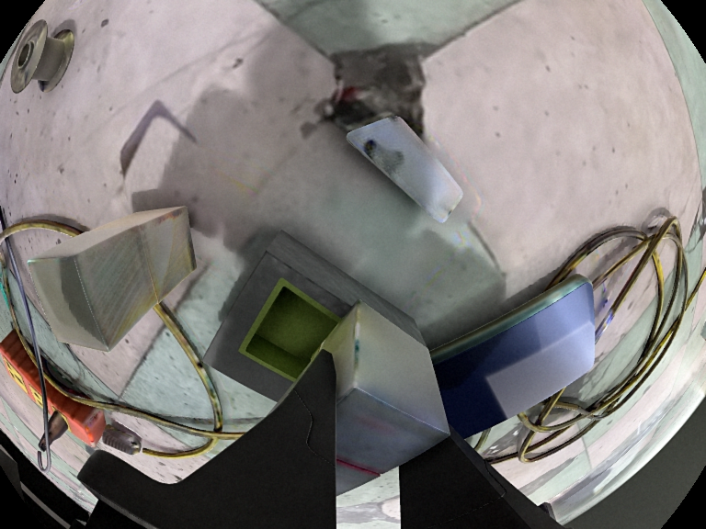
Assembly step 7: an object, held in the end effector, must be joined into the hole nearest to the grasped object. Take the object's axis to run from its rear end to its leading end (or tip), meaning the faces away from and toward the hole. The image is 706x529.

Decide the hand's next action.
Tilt the object's rear end 6 degrees to the right, pivoting on its leading end. Shift the object 28 mm to the left and 2 mm away from the viewer. Then slide it straight in.
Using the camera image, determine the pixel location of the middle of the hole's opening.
(303, 345)
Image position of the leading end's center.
(370, 352)
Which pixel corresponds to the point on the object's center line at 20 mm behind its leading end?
(370, 388)
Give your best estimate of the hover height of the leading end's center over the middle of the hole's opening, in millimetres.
7
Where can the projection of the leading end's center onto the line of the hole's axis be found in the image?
(302, 356)
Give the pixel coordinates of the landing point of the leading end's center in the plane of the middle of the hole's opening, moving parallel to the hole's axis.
(368, 341)
